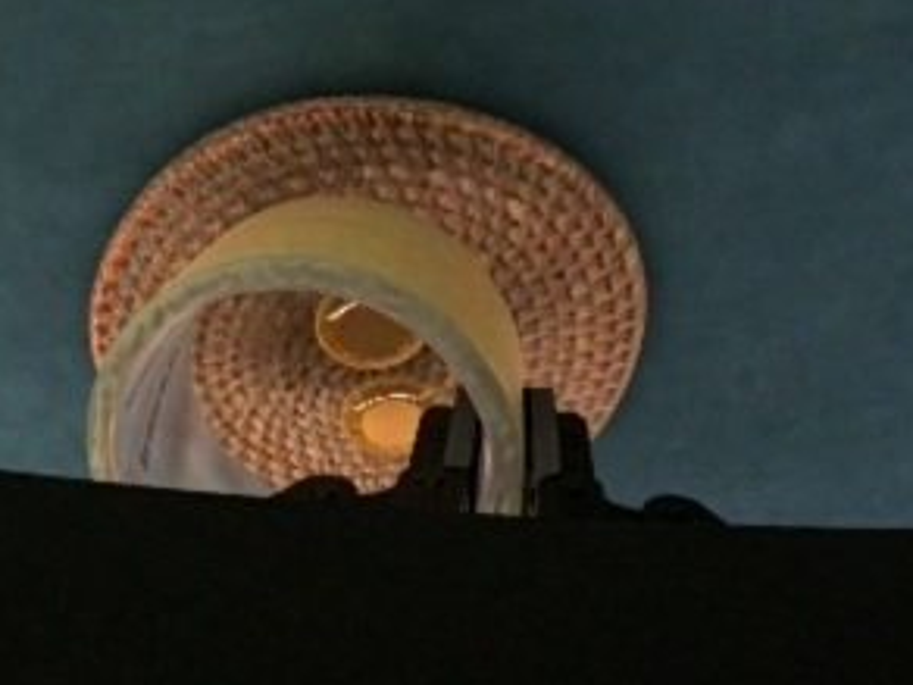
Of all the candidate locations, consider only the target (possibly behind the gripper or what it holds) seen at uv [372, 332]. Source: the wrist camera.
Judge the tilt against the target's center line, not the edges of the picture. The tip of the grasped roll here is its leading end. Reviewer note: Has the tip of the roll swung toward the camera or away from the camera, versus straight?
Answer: The tip has swung 18° away from the camera.

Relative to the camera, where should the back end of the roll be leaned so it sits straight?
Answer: Away from the camera

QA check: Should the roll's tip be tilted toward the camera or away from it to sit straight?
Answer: The tip should be tilted 18° toward the camera.

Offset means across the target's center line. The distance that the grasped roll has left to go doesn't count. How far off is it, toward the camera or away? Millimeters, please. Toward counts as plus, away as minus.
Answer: +3.0 mm

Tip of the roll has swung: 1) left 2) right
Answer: 2

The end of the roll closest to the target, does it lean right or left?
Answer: It leans right.

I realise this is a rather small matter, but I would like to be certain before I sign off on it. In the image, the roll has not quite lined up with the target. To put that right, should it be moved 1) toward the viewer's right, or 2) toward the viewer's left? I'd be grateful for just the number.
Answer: 1

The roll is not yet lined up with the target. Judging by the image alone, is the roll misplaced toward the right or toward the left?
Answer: Toward the left
